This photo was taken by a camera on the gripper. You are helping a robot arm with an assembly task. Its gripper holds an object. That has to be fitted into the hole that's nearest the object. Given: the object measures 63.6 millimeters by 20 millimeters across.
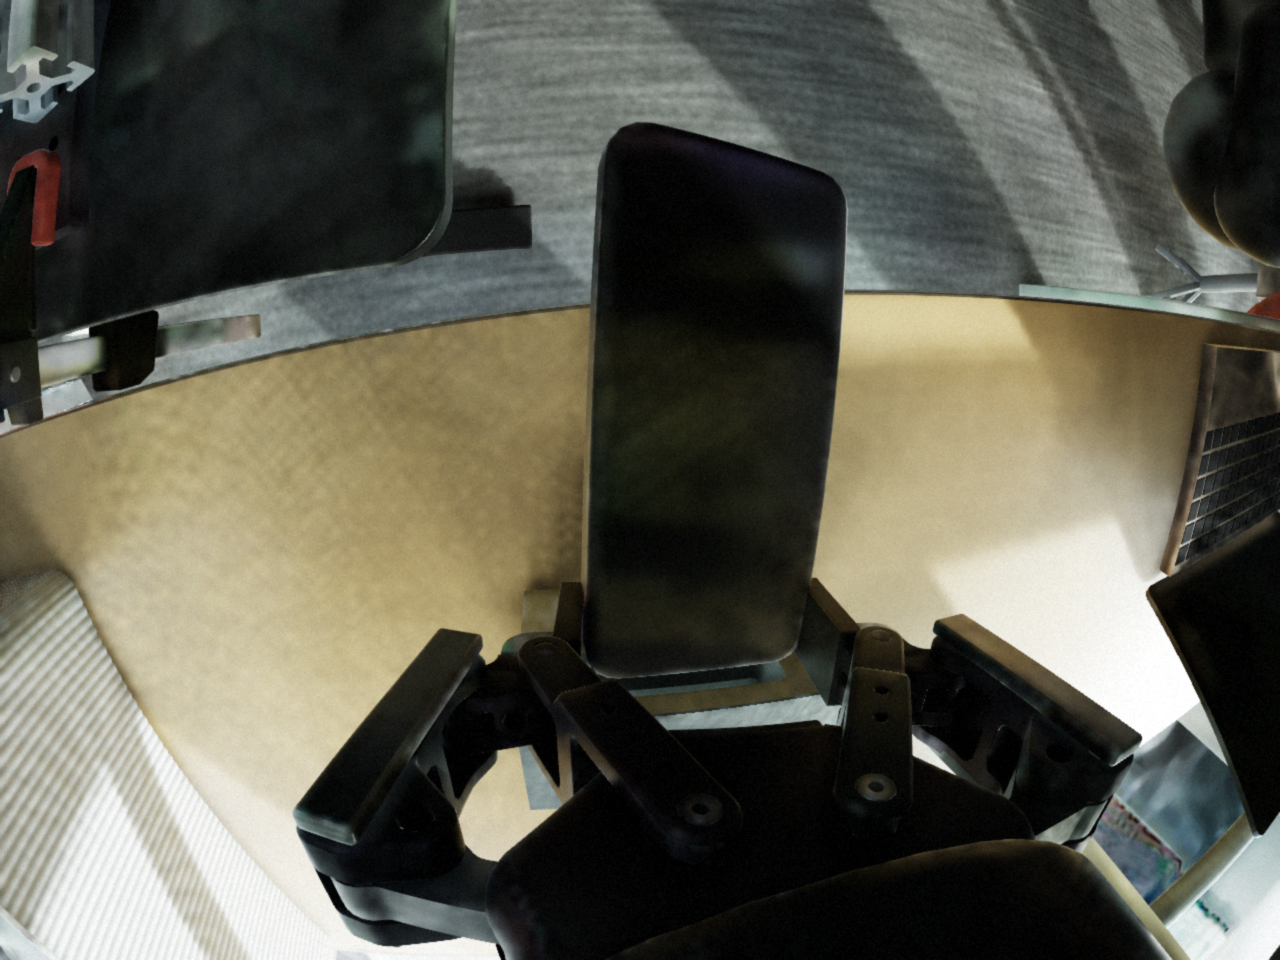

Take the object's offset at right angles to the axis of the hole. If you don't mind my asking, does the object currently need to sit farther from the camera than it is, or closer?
farther
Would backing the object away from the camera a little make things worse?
No
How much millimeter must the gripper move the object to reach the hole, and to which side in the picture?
2 mm to the left
